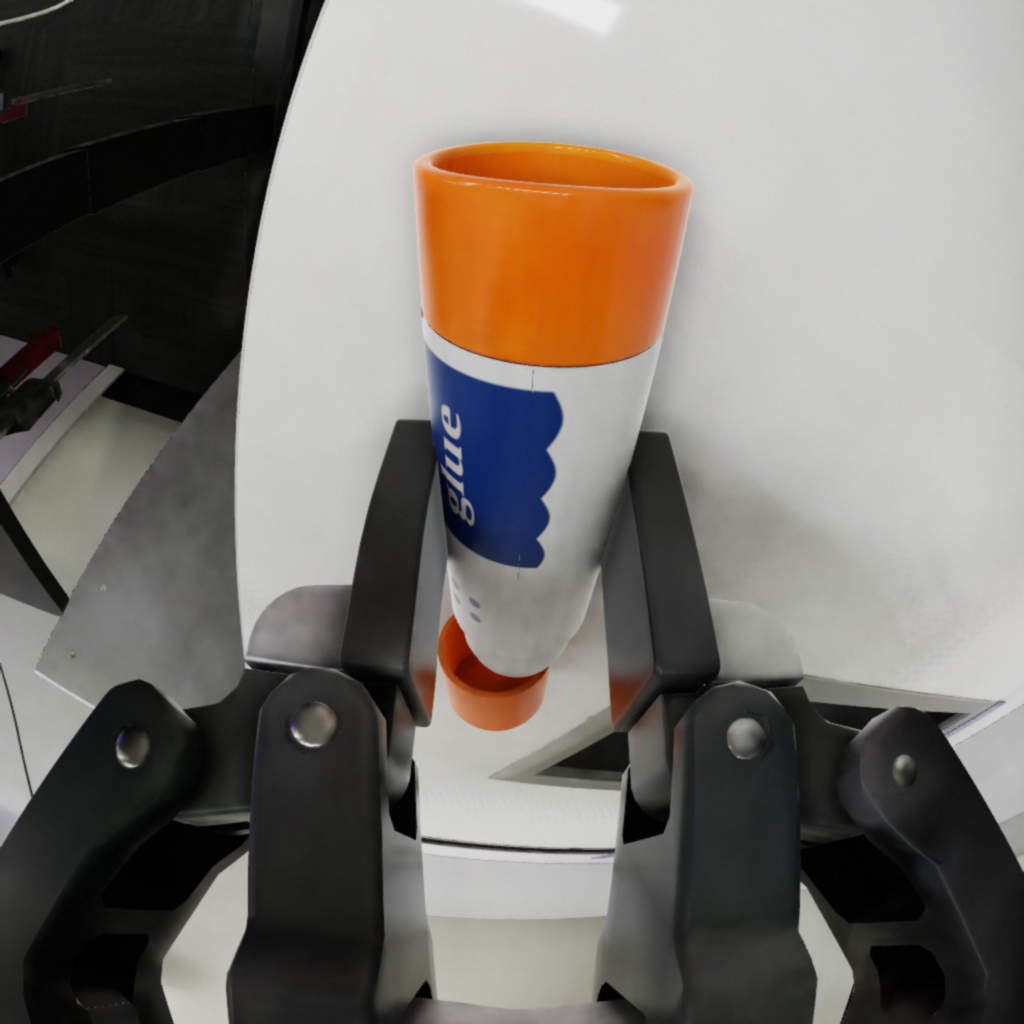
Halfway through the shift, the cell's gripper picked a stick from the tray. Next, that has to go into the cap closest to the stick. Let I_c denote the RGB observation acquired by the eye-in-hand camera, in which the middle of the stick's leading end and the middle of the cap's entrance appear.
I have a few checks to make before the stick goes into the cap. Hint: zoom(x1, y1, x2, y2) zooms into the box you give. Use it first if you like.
zoom(260, 260, 760, 760)
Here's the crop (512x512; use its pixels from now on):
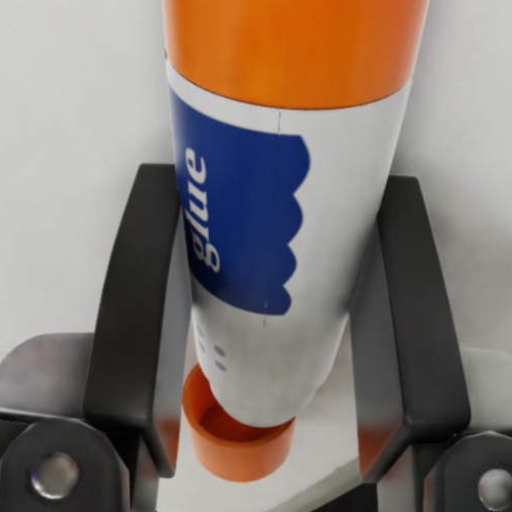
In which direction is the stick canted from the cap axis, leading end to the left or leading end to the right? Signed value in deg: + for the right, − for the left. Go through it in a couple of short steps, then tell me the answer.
Leading end at (262, 383)
50 mm back along its center line: (276, 228)
If it were straight, that would be at (270, 211)
The difference has a component of 5.2 px to the right
At about 6.79 px/mm, that's 5.2 / 6.79 = 0.8 mm
Its rear end leans asin(0.8 / 50) = 1° that way, so its leading end points to the left
=> -1
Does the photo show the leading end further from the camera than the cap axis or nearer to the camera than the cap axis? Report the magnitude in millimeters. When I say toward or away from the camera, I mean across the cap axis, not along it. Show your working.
Leading end at (262, 383), cap at (240, 394)
Gap along the axis ≈ 4.6 mm
Pushed straight in, it lands at (262, 393)
Its miss has a component of 1.0 px further from the camera
Scale that way ≈ 3.75 px/mm
Offset = 1.0 / 3.75 = 0.3 mm
=> 0.3 mm further
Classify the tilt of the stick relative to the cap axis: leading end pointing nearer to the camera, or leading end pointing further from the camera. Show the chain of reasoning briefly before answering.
Leading end at (262, 383)
50 mm back along its center line: (276, 228)
If it were straight, that would be at (270, 211)
The difference has a component of 15.7 px nearer to the camera
At about 4.49 px/mm, that's 15.7 / 4.49 = 3.5 mm
Its rear end leans asin(3.5 / 50) = 4° that way, so its leading end points further from the camera
=> further
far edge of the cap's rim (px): (241, 350)
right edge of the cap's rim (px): (293, 394)
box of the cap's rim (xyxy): [187, 350, 293, 442]
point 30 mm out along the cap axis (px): (239, 314)
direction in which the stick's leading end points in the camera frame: [-0.03, 0.65, 0.76]
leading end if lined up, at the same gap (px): (240, 384)
